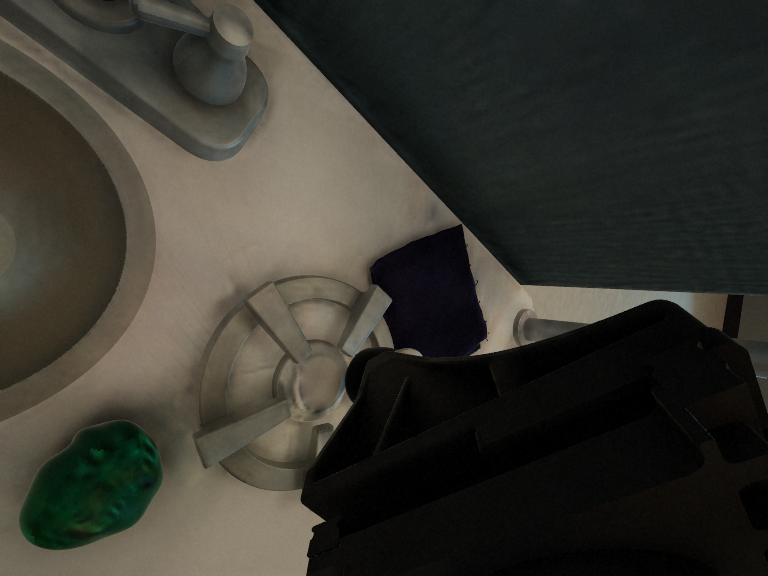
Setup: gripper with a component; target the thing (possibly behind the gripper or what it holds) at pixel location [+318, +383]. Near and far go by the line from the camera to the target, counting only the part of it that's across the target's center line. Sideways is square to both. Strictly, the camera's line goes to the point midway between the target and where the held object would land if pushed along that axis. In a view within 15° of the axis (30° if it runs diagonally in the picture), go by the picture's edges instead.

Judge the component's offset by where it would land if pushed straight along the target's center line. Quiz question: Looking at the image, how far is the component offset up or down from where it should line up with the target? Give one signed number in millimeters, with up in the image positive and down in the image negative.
+15 mm

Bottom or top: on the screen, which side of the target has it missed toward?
top

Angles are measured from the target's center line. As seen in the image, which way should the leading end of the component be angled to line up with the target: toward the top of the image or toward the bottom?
top

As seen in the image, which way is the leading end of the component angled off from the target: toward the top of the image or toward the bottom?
bottom

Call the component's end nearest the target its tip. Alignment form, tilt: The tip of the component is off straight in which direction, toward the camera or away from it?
The tip is off straight by 5° toward the camera.

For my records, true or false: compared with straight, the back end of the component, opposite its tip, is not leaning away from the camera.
False
